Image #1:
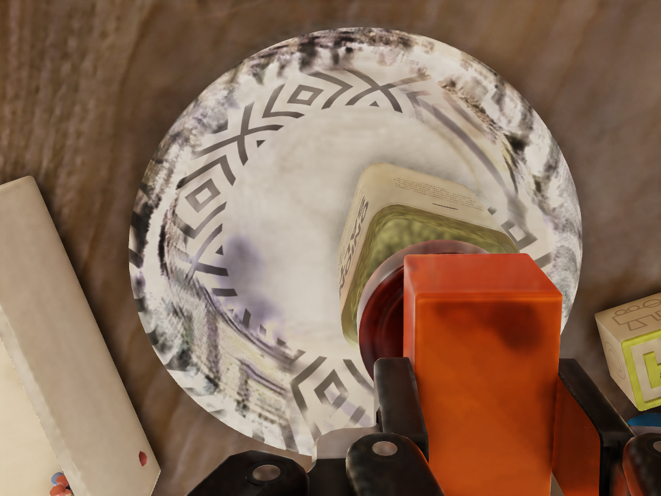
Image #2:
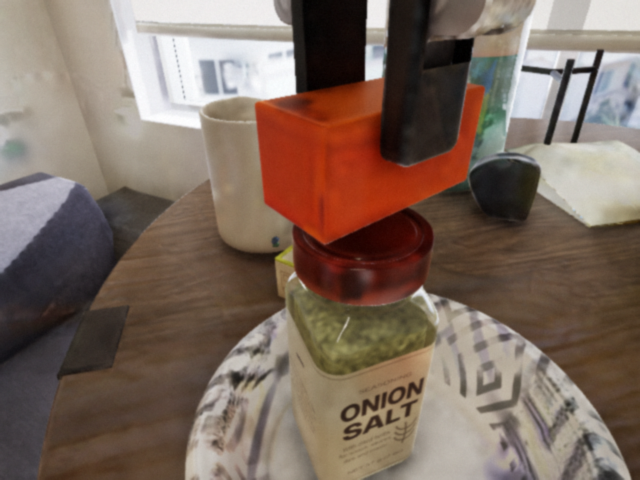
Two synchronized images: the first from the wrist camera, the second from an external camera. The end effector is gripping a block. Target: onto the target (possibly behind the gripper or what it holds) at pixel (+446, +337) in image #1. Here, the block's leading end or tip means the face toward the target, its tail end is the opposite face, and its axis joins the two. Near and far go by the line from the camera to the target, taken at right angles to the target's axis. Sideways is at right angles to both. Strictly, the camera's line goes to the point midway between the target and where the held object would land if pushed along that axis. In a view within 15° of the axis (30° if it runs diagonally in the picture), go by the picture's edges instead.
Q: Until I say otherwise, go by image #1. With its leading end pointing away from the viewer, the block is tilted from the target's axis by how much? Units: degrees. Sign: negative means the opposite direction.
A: 0

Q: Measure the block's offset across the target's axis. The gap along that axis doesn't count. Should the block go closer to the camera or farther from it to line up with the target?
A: Closer

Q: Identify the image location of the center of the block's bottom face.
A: (462,372)

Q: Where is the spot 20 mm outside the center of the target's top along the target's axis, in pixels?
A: (459,371)

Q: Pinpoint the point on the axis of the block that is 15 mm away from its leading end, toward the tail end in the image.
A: (473,401)

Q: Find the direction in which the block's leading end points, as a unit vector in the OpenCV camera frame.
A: [0.01, -0.27, 0.96]

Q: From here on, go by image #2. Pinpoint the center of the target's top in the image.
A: (362,227)

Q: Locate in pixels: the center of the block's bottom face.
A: (370,192)

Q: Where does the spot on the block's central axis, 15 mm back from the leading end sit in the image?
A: (373,144)

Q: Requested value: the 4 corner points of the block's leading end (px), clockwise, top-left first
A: (263,204), (400,156), (467,181), (324,247)

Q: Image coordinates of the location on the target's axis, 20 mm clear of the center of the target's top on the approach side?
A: (365,166)

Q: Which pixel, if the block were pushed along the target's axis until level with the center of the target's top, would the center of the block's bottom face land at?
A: (368,218)

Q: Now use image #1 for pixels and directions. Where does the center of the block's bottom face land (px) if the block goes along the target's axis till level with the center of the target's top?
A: (456,356)

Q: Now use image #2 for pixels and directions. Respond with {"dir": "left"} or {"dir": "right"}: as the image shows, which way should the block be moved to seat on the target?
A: {"dir": "left"}

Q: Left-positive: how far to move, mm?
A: 1.8 mm
